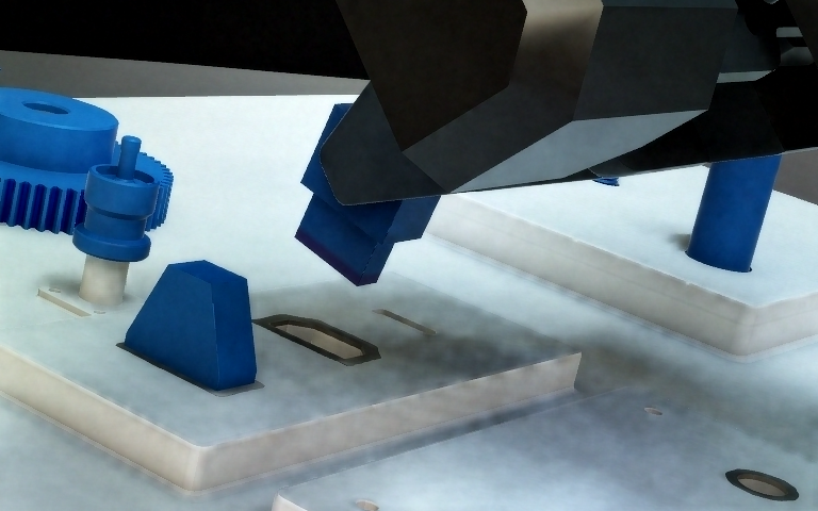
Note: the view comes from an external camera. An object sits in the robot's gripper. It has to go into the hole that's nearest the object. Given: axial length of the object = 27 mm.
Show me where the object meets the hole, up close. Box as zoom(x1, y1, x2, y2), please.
zoom(200, 130, 470, 400)
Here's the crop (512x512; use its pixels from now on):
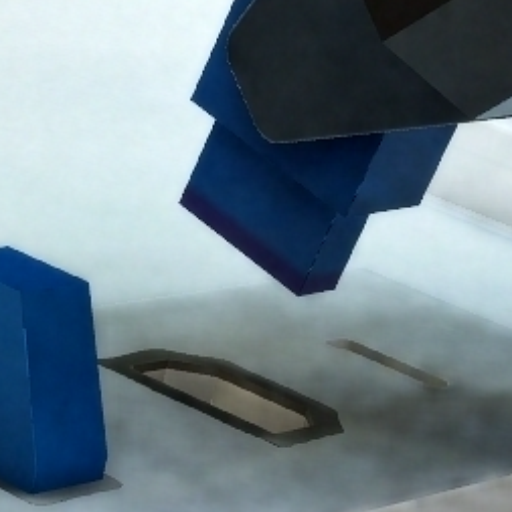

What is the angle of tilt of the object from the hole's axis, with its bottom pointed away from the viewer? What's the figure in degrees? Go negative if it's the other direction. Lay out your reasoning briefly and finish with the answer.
If it were straight, the object would be seen about 75° from end-on
It's seen about 66° from end-on
Its tail end leans 75 - 66 = 9° toward the viewer, so its bottom points away from the viewer
So: 9

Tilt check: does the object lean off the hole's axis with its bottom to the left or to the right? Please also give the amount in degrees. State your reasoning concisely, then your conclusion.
Bottom at [262, 244]
10 mm back along its center line: [302, 157]
If it were straight, that would be at [285, 146]
The difference has a component of 19.5 px to the right
At about 10.56 px/mm, that's 19.5 / 10.56 = 1.8 mm
Its tail end leans asin(1.8 / 10) = 10° that way, so its bottom points to the left
So: Left, 10°
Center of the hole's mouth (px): [231, 393]
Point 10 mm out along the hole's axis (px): [253, 297]
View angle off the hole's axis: 72°
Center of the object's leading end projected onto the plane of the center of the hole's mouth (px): [228, 392]
